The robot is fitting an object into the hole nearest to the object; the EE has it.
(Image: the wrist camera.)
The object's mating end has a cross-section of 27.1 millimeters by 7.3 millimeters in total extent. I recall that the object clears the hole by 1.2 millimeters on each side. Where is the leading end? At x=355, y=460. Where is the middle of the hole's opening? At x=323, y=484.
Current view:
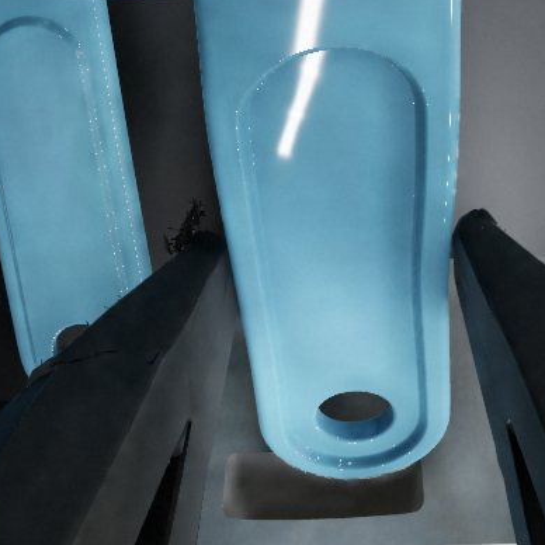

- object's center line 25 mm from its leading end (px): x=351, y=355
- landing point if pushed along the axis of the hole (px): x=355, y=463
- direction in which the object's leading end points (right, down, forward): [0.01, 0.81, 0.59]
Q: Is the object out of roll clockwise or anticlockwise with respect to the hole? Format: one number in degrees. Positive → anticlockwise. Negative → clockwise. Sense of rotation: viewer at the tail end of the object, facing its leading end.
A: 1
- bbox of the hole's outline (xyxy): [221, 446, 425, 522]
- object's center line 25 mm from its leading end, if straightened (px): x=354, y=397
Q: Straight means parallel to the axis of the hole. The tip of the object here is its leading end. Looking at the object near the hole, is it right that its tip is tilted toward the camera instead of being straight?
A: Yes
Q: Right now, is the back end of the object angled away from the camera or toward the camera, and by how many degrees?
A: Away from the camera, 14 degrees
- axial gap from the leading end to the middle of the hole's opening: 1.1 mm
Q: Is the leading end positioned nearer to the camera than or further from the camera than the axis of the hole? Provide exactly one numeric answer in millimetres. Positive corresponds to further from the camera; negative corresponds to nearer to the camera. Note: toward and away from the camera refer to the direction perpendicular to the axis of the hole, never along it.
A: 2.6
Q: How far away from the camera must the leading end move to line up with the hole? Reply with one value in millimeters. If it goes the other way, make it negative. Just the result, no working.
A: -2.6
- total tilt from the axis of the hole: 14°
